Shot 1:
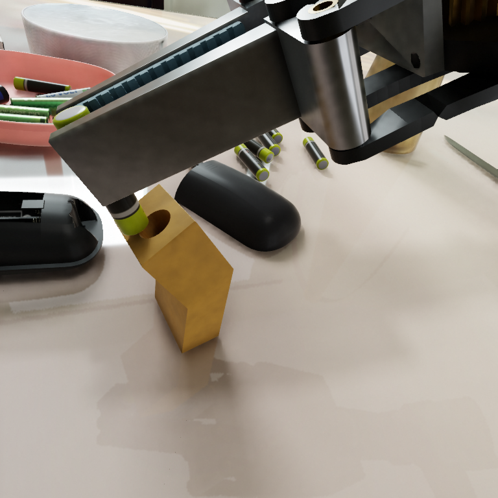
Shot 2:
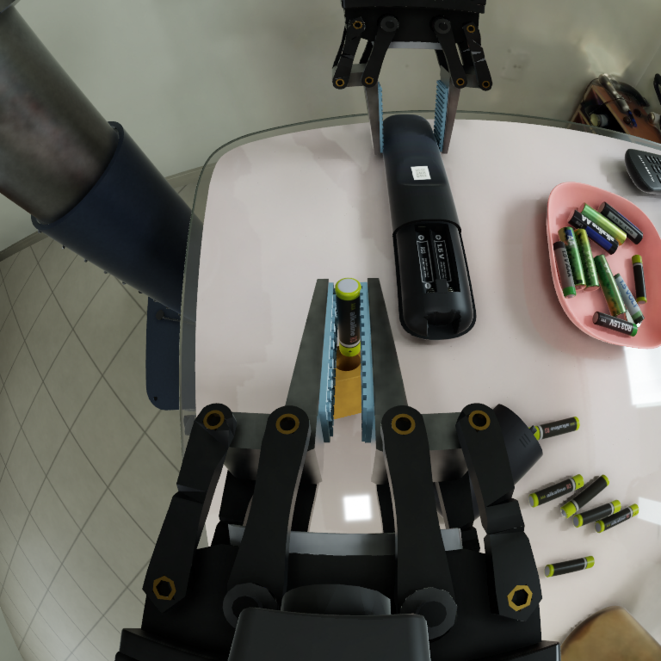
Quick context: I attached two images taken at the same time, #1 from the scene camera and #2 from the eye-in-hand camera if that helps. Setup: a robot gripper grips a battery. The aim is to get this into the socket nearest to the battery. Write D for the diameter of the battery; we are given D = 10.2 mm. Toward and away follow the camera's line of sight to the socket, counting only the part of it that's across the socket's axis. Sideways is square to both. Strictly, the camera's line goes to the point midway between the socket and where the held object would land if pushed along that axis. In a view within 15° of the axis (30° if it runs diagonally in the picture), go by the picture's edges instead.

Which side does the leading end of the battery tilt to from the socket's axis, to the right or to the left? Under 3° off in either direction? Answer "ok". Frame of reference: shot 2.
ok
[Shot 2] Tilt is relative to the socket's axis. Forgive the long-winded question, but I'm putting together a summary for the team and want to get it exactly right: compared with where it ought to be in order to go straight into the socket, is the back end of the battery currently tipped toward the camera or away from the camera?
Toward
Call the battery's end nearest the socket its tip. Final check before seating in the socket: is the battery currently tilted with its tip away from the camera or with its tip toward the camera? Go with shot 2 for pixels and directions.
It is tilted with its tip 12° away from the camera.
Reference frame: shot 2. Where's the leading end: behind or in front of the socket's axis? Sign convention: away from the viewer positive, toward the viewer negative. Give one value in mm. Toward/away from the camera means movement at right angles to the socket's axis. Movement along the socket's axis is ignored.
+6.5
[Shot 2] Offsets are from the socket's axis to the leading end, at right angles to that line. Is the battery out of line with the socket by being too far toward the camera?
No
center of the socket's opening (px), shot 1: [154, 223]
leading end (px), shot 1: [136, 228]
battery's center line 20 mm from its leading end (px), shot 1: [110, 183]
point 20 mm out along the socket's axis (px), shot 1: [117, 184]
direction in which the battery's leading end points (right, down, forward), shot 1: [0.23, 0.69, 0.69]
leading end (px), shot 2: [349, 349]
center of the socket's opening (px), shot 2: [347, 360]
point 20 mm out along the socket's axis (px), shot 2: [344, 329]
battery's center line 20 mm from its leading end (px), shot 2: [349, 324]
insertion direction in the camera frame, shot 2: [0.08, 0.77, 0.64]
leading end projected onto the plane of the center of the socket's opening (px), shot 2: [350, 351]
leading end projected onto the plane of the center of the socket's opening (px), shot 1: [138, 230]
